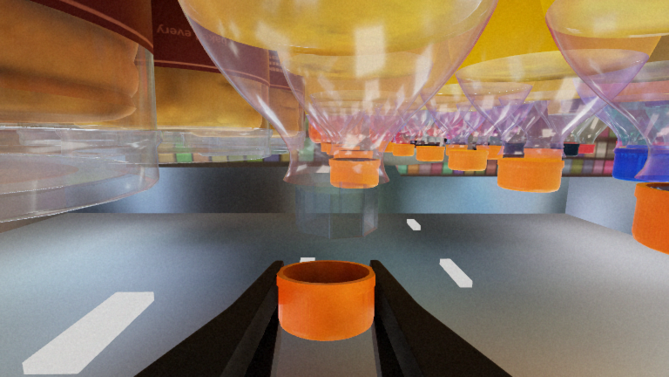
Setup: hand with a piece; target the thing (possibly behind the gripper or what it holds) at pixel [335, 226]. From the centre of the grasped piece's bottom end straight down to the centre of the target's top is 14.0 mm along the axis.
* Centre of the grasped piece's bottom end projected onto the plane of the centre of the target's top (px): (326, 228)
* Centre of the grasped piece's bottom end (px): (326, 270)
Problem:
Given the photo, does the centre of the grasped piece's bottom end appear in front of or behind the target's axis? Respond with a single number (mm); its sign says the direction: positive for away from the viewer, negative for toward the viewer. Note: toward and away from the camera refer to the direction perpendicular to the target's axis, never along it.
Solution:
-2.3
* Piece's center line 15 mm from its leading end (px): (326, 317)
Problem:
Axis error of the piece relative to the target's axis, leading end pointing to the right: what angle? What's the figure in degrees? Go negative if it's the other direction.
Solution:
0
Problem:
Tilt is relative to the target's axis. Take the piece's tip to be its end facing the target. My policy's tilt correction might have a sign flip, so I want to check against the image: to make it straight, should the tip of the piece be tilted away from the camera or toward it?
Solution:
The tip should be tilted toward the camera.
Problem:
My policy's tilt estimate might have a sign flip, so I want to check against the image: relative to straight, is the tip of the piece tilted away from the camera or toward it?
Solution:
The tip is tilted away from the camera.
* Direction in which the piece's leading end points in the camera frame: [0.00, -1.00, 0.01]
